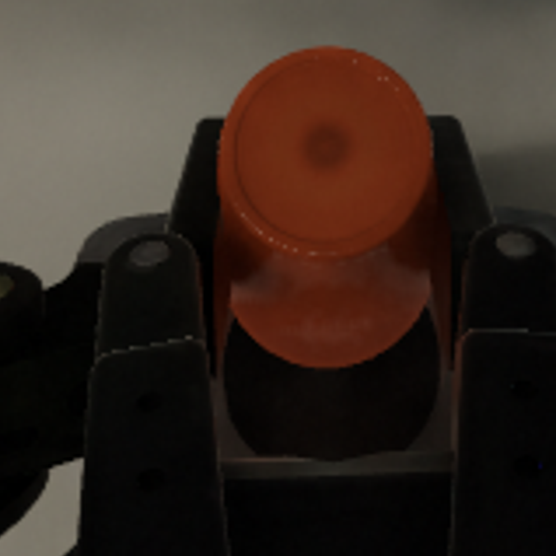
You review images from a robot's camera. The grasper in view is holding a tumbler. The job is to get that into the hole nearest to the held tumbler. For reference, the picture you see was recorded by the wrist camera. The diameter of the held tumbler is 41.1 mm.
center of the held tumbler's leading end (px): (329, 241)
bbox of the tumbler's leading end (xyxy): [218, 131, 439, 368]
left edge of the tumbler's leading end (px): (218, 240)
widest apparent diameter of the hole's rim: 268 px
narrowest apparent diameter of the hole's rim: 235 px
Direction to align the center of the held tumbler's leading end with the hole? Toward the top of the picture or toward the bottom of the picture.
down
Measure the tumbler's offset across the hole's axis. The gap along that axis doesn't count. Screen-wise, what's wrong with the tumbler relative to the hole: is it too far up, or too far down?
It's too far up on the screen.
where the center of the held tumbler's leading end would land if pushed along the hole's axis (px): (329, 244)
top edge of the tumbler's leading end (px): (332, 131)
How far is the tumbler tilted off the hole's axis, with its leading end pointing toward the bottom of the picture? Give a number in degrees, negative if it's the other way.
-2
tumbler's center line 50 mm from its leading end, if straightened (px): (326, 139)
